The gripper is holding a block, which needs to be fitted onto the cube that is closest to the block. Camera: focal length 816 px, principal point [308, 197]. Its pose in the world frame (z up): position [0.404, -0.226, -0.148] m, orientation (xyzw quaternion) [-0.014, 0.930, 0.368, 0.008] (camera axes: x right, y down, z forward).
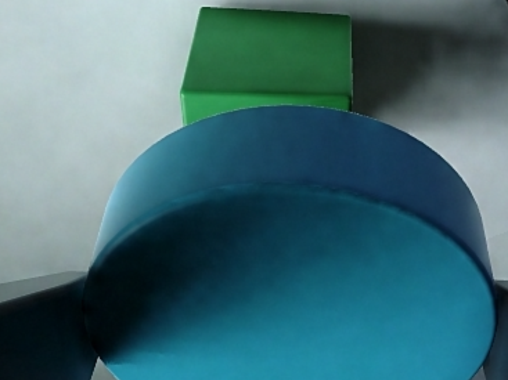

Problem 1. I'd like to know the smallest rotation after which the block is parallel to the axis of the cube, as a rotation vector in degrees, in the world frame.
[0, 1, 0]
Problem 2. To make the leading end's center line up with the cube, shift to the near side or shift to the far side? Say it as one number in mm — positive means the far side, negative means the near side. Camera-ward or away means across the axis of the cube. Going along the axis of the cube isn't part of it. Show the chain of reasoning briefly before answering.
Leading end at [293, 252], cube at [267, 161]
Gap along the axis ≈ 25.2 mm
Pushed straight on, it lands at [299, 136]
Its miss has a component of 26.8 px to the near side
Scale that way ≈ 4.73 px/mm
Offset = 26.8 / 4.73 = 5.7 mm
=> +5.7
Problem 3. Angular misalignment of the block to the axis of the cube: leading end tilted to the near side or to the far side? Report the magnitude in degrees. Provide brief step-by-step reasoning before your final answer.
Leading end at [293, 252]
10 mm back along its center line: [291, 309]
If it were straight, that would be at [290, 308]
The difference has a component of 0.3 px to the far side
At about 4.93 px/mm, that's 0.3 / 4.93 = 0.1 mm
Its tail end leans asin(0.1 / 10) = 1° that way, so its leading end points to the near side
=> Near side, 1 deg
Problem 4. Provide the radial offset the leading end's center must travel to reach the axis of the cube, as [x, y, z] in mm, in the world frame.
[5.3, 5.3, 0.0]
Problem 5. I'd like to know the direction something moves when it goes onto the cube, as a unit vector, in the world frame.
[0.00, 0.00, -1.00]
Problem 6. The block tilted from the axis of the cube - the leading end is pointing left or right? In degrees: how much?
Left, 1 deg
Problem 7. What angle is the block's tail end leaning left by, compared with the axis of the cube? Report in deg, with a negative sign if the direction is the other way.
-1
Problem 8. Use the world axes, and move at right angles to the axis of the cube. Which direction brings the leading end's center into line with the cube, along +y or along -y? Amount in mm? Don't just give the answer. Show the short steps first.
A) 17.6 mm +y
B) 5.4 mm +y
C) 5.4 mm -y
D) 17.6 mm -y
Move right ≈ -5.0 mm, along [-1.00, 0.06, 0.00]
Move to the far side ≈ 5.7 mm, along [0.06, 1.00, 0.00]
y: -5.0 × 0.06 + 5.7 × 1.0 = 5.4 mm
=> B
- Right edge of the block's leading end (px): [478, 264]
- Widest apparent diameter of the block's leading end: 379 px
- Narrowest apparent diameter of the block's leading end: 259 px
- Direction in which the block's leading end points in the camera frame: [0.02, -0.69, 0.72]
